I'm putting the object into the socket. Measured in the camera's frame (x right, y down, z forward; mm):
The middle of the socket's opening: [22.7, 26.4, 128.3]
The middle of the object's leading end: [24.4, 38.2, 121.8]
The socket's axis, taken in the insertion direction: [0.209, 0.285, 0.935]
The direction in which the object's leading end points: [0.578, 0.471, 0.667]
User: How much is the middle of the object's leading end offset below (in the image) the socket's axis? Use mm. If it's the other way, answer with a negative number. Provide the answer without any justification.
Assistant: 13.1
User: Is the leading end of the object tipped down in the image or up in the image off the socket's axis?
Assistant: Down
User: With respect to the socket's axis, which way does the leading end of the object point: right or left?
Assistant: Right
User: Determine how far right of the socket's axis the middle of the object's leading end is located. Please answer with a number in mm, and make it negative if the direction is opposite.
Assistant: 2.3
